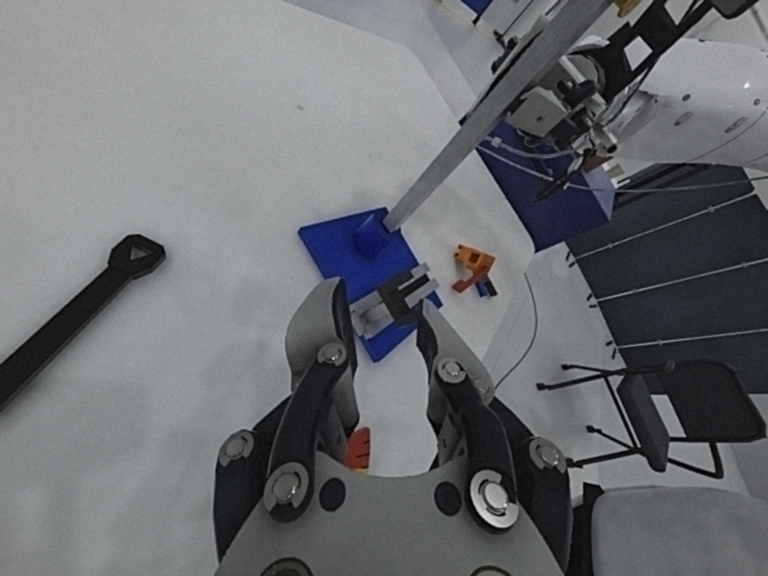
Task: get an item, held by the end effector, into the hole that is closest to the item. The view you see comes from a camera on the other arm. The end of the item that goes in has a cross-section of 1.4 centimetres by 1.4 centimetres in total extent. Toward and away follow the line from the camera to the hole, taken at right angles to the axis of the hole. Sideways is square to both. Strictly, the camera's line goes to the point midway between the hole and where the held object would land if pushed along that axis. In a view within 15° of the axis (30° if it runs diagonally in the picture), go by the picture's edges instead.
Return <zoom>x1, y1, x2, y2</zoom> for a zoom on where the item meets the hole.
<zoom>340, 170, 440, 270</zoom>
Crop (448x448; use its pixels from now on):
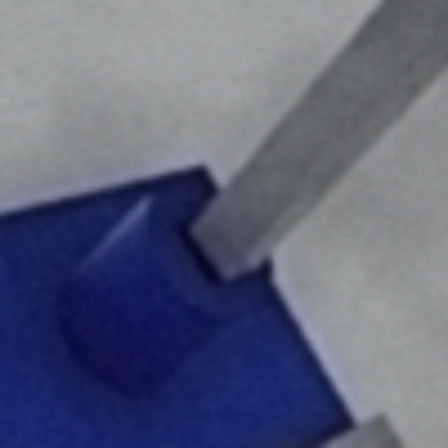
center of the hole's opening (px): (213, 247)
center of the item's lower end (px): (223, 248)
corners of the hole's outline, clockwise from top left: (174, 224), (217, 212), (250, 268), (209, 283)
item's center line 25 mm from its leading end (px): (290, 174)
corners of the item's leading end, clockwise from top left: (186, 230), (223, 217), (259, 266), (223, 280)
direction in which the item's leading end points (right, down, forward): [-0.54, 0.44, 0.72]
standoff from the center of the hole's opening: 2.3 mm
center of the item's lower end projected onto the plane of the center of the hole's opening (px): (217, 253)
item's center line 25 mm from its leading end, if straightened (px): (295, 185)
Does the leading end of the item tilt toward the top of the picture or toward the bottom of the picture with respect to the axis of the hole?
down
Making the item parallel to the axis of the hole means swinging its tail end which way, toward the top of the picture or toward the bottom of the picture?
down
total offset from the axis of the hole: 1.8 mm
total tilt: 6°
